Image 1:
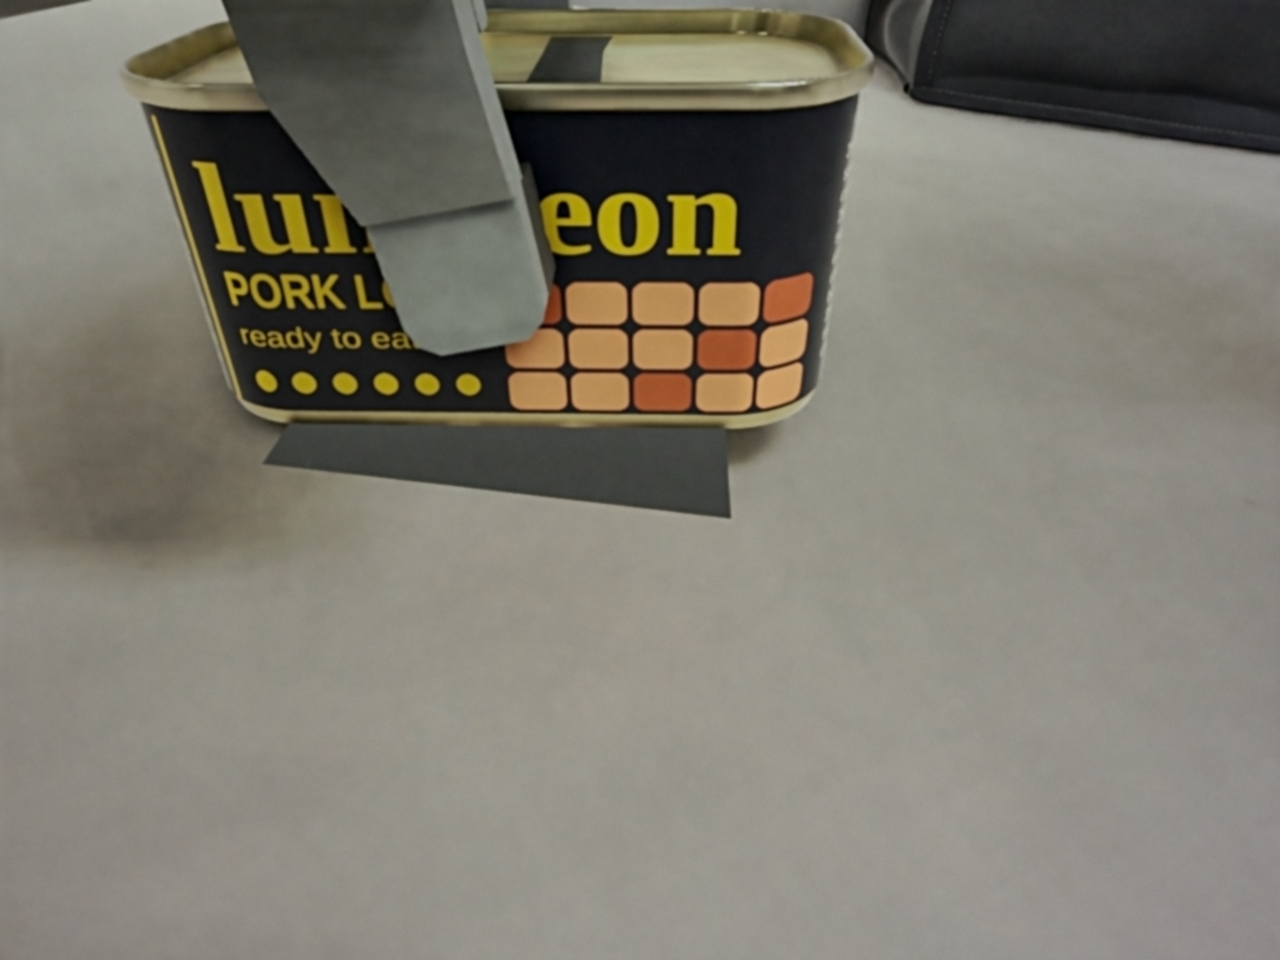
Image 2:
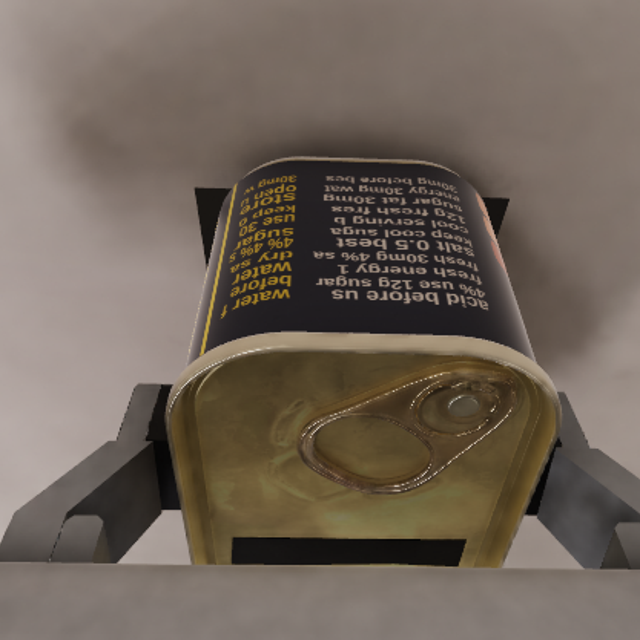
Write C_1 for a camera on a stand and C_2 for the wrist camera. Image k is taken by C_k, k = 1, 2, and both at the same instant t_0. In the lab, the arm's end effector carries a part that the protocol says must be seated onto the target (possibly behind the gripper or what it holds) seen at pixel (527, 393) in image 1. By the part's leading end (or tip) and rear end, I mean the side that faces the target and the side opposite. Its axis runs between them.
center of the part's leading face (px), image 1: (534, 357)
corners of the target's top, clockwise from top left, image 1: (372, 295), (721, 342), (734, 524), (259, 463)
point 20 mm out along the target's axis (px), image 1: (534, 288)
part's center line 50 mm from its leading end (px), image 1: (508, 42)
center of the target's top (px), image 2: (342, 305)
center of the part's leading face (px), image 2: (344, 332)
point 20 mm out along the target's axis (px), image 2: (343, 379)
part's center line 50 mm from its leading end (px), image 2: (350, 543)
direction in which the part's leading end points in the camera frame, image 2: [0.00, -0.66, 0.75]
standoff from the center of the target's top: 7.0 mm
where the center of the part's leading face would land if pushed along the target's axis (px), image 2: (343, 307)
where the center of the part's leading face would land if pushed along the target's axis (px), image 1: (531, 393)

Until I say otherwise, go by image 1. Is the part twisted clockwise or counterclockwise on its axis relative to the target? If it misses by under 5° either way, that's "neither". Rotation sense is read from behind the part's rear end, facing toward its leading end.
neither

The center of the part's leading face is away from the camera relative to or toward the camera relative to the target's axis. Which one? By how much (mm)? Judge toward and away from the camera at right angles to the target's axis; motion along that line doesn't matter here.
away, 0.3 mm

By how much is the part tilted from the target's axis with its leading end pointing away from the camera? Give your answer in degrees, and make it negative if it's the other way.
-0.8

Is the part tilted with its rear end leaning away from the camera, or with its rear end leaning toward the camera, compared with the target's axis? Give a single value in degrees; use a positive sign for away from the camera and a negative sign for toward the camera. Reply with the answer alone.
0.8

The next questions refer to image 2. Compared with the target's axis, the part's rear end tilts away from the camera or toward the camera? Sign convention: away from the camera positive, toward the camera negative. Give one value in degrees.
-7.8

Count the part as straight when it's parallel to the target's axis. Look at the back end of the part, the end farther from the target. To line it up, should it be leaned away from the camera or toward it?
Away
